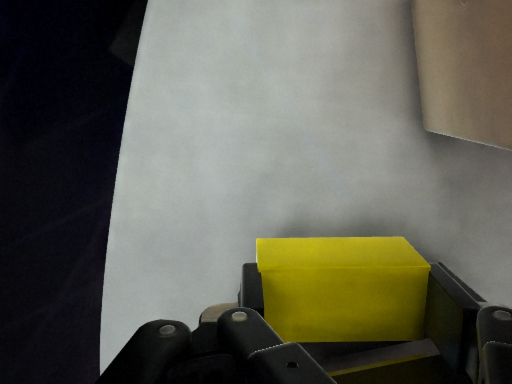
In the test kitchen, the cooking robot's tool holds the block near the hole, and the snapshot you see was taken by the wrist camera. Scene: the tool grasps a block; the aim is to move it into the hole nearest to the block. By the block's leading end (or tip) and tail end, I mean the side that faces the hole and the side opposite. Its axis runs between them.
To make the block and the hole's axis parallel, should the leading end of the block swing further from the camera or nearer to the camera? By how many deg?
Nearer, 0.6°
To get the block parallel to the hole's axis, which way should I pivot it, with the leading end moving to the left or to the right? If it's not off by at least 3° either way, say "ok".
Right
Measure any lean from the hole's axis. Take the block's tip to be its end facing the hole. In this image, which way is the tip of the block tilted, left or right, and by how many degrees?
Left, 11.5 degrees
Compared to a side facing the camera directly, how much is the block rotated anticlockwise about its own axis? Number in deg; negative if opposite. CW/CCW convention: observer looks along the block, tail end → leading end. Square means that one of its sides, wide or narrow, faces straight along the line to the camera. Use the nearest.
12.1
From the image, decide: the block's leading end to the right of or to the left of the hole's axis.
Left
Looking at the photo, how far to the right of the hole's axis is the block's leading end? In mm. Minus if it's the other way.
-14.3
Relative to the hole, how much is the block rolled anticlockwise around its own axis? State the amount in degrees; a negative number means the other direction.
-1.0
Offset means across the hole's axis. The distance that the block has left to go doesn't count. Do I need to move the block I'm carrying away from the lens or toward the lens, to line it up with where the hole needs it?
I need to move it toward the lens.
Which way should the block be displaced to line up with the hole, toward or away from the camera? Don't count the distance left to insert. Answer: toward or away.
toward
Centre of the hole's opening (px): (374, 334)
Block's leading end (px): (333, 320)
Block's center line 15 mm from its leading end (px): (335, 285)
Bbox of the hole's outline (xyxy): [288, 298, 478, 378]
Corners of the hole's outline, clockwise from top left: (288, 329), (437, 298), (478, 342), (298, 378)
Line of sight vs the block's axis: 59.3°
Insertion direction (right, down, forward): [0.20, 0.95, 0.22]
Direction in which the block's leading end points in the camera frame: [0.00, 0.97, 0.26]
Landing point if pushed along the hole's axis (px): (336, 337)
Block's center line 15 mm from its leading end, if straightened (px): (327, 285)
